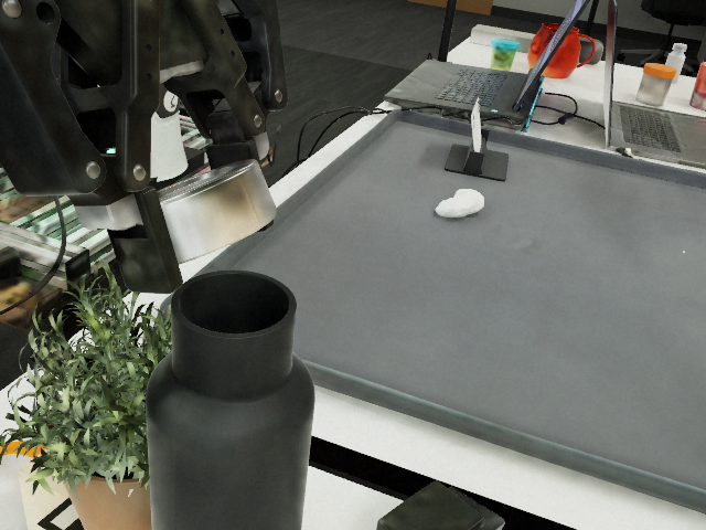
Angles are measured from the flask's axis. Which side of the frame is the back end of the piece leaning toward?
Left

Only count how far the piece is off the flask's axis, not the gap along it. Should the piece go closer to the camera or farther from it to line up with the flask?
Closer

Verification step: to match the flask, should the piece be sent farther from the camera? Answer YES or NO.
NO

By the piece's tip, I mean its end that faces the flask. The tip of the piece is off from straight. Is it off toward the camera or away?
toward

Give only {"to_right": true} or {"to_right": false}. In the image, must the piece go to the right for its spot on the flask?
{"to_right": true}

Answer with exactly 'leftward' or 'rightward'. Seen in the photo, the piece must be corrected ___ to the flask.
rightward
